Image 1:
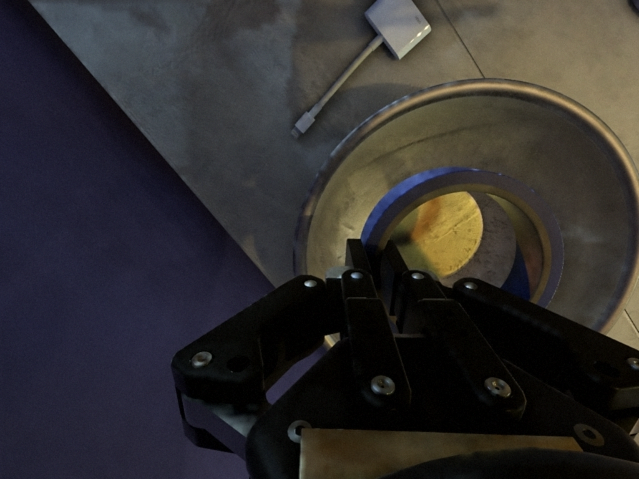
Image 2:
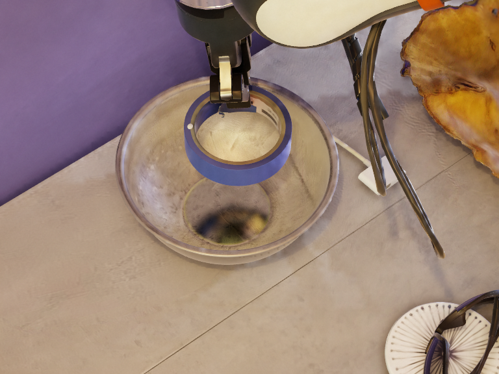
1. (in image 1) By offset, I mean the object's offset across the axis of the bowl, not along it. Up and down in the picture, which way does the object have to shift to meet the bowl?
Down
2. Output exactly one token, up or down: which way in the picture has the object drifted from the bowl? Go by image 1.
up
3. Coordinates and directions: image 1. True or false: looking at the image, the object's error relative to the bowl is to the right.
False
